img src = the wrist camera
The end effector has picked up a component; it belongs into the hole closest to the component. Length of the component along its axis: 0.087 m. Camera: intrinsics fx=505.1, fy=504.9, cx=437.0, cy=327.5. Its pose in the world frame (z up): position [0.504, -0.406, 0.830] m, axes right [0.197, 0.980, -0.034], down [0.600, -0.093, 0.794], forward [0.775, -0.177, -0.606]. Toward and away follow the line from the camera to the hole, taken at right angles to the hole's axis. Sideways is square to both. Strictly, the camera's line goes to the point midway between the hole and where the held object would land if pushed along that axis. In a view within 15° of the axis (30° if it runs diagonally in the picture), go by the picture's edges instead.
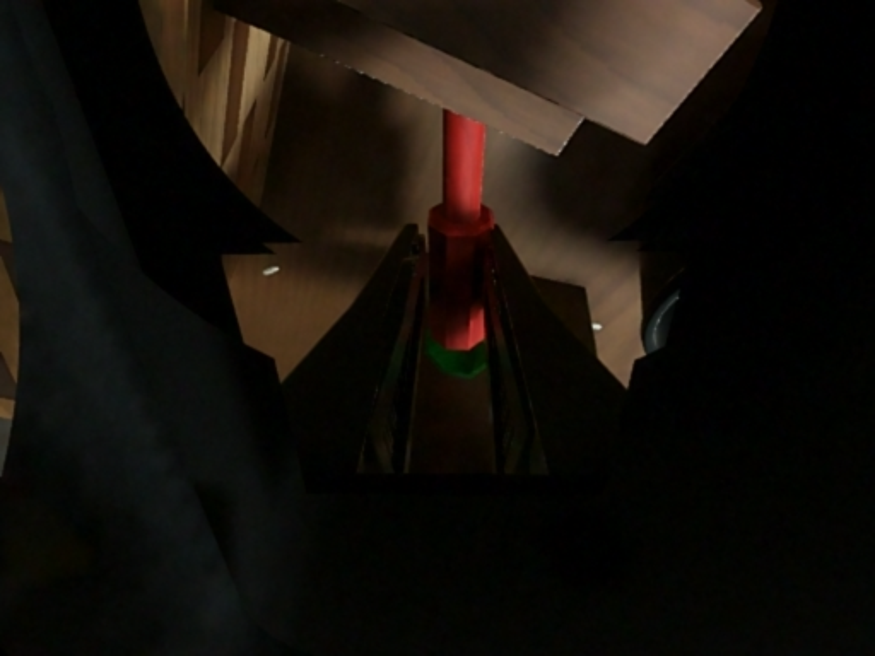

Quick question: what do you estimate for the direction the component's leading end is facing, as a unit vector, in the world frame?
[0.97, -0.19, 0.13]

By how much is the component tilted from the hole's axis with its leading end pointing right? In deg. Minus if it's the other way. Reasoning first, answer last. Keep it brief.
Leading end at x=456, y=331
50 mm back along its center line: x=462, y=151
If it were straight, that would be at x=532, y=179
The difference has a component of 75.3 px left
At about 5.22 px/mm, that's 75.3 / 5.22 = 14.4 mm
Its back end leans asin(14.4 / 50) = 17° that way, so its leading end points right
=> 17

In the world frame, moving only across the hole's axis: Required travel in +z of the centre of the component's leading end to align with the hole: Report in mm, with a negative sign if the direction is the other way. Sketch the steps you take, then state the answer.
Move right ≈ 2.1 mm, along [0.41, 0.84, 0.35]
Move away from the camera ≈ 0.9 mm, along [0.16, 0.32, -0.93]
z: 2.1 × 0.35 + 0.9 × -0.93 = -0.1 mm
=> -0.1

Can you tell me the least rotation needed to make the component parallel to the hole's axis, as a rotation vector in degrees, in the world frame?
[3, 7, -15]

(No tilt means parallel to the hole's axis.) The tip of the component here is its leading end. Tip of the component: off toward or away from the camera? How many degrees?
Toward, 2°

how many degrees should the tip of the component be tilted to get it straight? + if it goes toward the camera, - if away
-2°

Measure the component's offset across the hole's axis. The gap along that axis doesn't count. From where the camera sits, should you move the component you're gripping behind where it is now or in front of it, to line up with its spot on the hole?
Behind

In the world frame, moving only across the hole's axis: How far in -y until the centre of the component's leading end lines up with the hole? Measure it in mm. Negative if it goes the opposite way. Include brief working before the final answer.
Move right ≈ 2.1 mm, along [0.41, 0.84, 0.35]
Move away from the camera ≈ 0.9 mm, along [0.16, 0.32, -0.93]
y: 2.1 × 0.84 + 0.9 × 0.32 = 2.1 mm
=> -2.1

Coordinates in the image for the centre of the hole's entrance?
x=457, y=347

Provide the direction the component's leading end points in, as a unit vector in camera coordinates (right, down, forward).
[0.00, 0.71, 0.71]

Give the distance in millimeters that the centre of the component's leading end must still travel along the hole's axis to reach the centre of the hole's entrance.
7.1 mm

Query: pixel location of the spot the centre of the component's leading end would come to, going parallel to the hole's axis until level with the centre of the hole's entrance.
x=449, y=346

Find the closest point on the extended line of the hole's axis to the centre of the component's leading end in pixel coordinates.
x=465, y=333
